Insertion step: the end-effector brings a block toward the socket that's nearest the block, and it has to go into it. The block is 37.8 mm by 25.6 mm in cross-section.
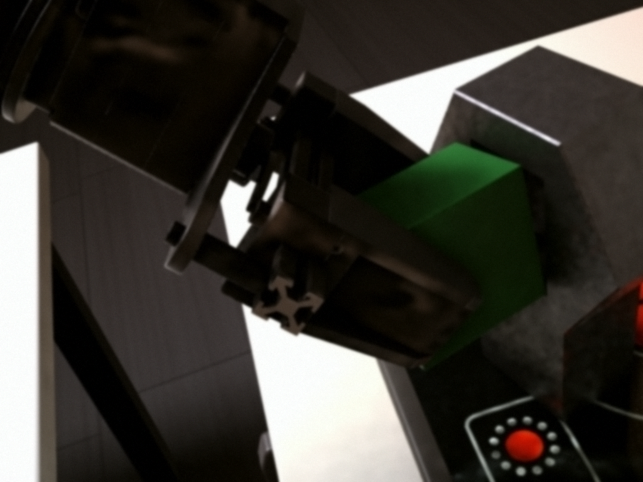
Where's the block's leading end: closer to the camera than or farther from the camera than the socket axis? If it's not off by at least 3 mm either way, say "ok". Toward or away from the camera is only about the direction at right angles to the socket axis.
ok
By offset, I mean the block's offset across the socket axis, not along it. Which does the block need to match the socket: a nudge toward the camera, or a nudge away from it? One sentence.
It needs a nudge away from the camera.
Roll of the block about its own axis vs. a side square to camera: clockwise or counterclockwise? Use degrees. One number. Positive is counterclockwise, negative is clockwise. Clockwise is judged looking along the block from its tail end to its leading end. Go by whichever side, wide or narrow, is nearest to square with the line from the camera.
-35
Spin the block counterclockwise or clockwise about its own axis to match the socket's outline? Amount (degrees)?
11° clockwise
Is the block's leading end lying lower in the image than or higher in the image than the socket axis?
higher
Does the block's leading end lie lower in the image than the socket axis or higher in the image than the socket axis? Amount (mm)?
1.3 mm higher
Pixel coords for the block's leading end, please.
(501, 217)
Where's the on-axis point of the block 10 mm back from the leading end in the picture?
(470, 235)
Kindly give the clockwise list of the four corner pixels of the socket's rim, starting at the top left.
(469, 138), (543, 179), (547, 296), (481, 249)
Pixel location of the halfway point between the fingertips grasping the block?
(450, 271)
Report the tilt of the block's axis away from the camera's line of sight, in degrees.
61
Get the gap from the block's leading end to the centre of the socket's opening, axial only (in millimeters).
2.5
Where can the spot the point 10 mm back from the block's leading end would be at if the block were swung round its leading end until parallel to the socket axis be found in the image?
(470, 235)
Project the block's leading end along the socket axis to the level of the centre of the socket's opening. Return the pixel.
(508, 212)
